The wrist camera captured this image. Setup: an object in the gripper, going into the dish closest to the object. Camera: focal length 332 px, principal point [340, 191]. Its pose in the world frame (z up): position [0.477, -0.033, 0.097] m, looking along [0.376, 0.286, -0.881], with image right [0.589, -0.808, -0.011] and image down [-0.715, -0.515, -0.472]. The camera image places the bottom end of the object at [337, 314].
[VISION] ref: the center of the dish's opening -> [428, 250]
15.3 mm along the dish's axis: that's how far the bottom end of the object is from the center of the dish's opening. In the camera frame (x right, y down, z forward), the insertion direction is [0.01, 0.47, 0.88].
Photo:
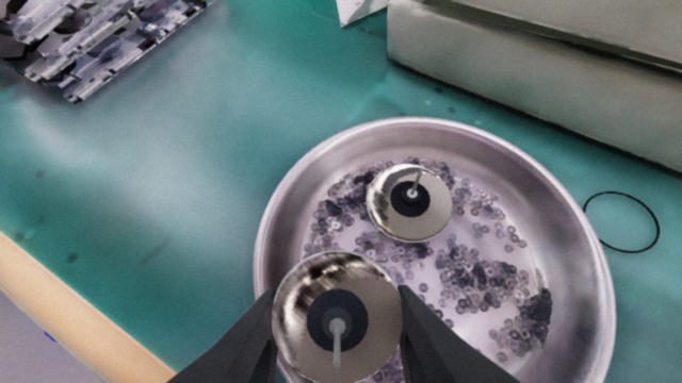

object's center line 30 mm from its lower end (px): [336, 360]
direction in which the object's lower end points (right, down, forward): [-0.01, 0.04, 1.00]
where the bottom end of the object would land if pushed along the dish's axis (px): [338, 320]

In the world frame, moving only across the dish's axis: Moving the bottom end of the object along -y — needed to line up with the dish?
yes

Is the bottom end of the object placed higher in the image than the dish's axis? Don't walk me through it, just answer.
no

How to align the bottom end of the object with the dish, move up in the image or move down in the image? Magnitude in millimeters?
up, 25 mm

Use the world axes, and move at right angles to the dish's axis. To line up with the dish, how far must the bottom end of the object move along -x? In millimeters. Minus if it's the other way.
-40

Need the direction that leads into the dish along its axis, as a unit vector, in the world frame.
[0.00, 0.00, -1.00]

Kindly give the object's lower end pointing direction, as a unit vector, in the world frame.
[0.35, 0.27, -0.90]

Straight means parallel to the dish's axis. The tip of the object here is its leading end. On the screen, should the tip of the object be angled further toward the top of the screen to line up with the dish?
No

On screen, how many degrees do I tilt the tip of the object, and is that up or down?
26°, down

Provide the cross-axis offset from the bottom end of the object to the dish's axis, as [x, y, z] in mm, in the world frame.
[40.3, -12.8, 0.0]
